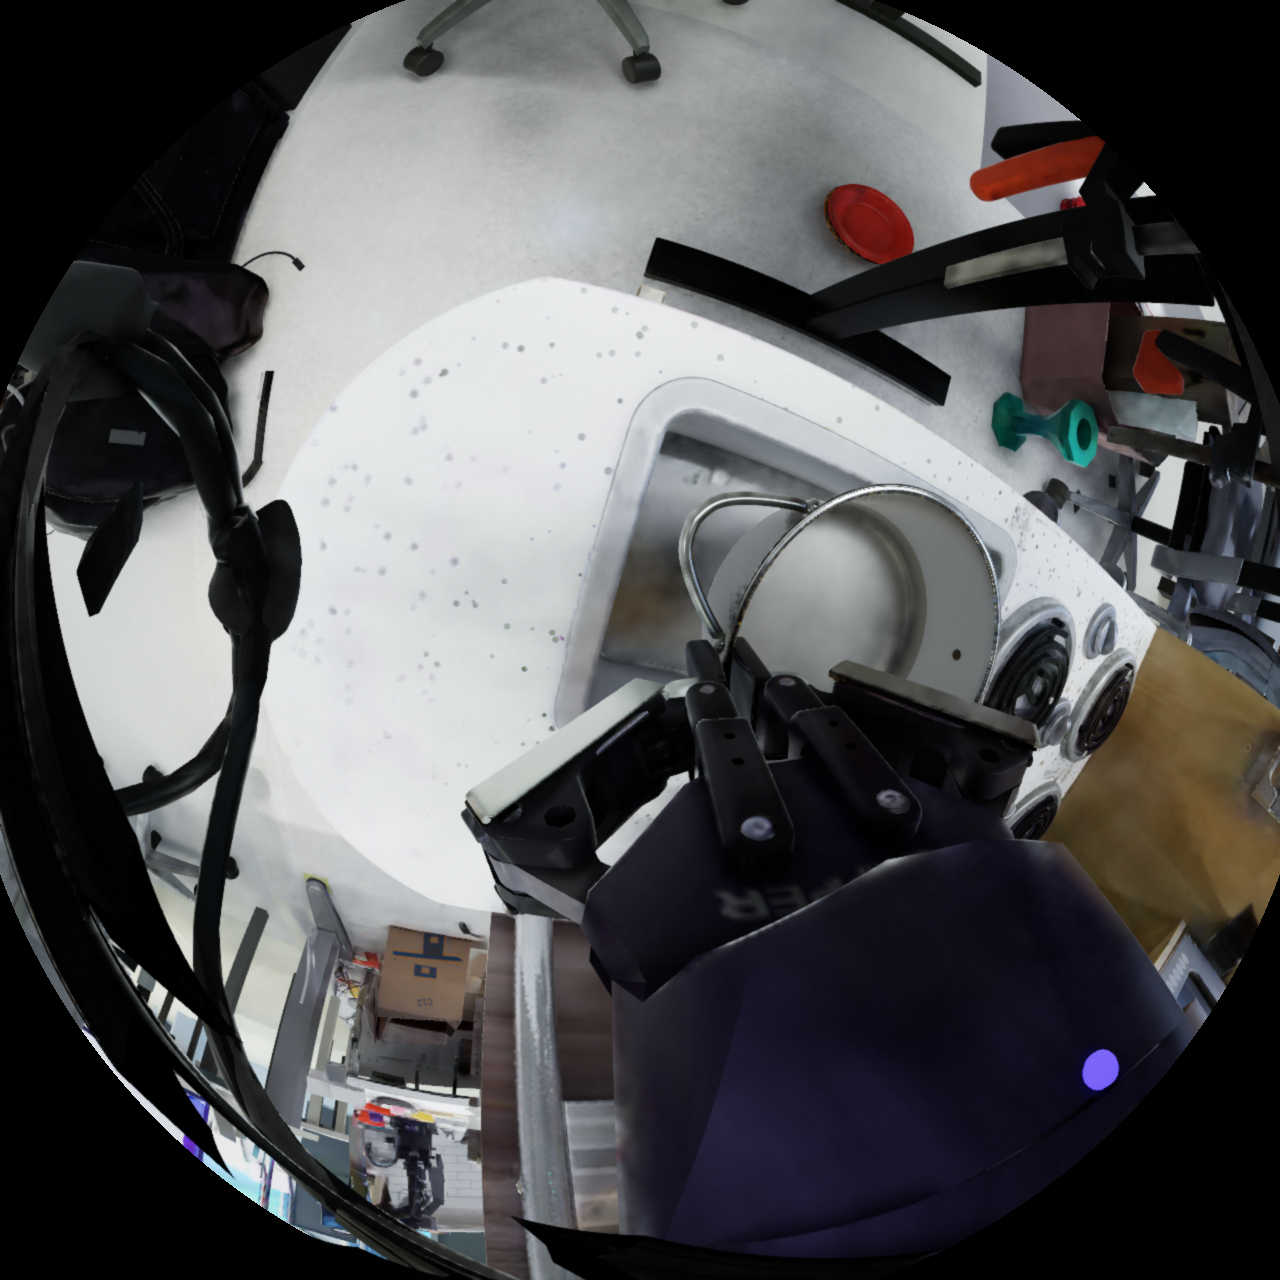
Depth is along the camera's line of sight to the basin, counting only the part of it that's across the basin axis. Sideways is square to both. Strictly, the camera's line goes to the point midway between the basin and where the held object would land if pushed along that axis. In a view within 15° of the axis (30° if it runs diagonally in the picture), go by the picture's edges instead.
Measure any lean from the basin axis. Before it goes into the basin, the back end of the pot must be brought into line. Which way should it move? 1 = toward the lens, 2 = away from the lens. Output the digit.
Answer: 2
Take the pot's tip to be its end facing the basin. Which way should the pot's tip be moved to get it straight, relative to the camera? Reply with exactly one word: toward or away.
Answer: toward
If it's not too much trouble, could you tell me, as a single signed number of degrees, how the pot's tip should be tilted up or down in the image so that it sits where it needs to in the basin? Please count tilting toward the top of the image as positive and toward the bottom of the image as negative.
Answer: +6°
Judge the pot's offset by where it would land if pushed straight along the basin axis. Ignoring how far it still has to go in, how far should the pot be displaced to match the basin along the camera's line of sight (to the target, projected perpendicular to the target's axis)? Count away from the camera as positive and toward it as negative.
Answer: +20.2 mm
